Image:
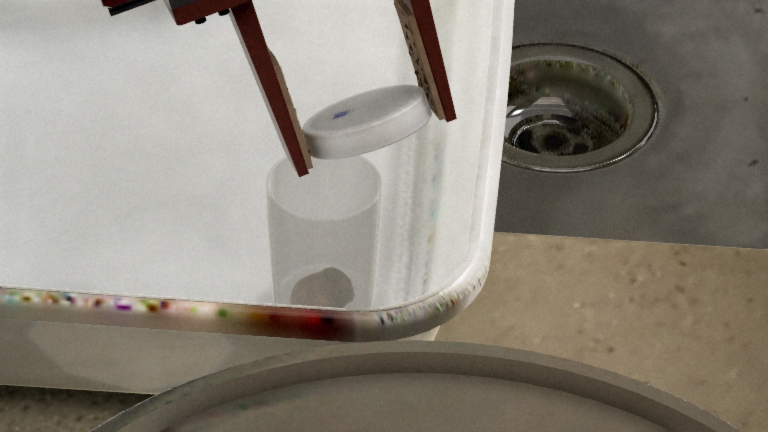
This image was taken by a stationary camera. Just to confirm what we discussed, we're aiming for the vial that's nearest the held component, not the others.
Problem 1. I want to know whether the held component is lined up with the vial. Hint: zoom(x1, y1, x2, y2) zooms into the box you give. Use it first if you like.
zoom(230, 0, 590, 360)
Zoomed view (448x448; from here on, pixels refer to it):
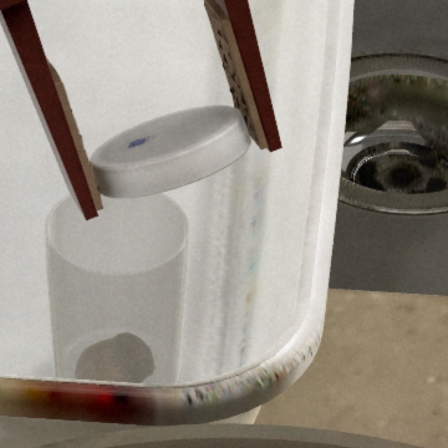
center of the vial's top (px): [117, 227]
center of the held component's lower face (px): [174, 165]
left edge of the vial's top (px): [43, 226]
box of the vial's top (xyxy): [43, 180, 190, 274]
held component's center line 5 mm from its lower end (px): [169, 149]
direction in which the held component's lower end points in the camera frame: [0.30, 0.90, 0.30]
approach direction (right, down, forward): [-0.02, 0.76, 0.65]
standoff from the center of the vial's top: 17 mm
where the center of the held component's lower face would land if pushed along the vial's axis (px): [173, 215]
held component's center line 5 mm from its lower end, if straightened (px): [175, 151]
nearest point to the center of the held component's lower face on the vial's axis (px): [117, 177]
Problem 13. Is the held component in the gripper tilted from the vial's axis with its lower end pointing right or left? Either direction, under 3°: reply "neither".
right
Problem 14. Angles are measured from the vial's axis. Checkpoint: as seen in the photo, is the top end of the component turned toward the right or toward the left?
left
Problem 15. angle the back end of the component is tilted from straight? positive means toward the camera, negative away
-22°
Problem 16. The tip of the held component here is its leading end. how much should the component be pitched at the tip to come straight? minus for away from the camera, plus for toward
-22°
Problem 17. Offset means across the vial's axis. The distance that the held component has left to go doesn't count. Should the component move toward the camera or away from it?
toward
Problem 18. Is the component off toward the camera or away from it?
away
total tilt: 29°
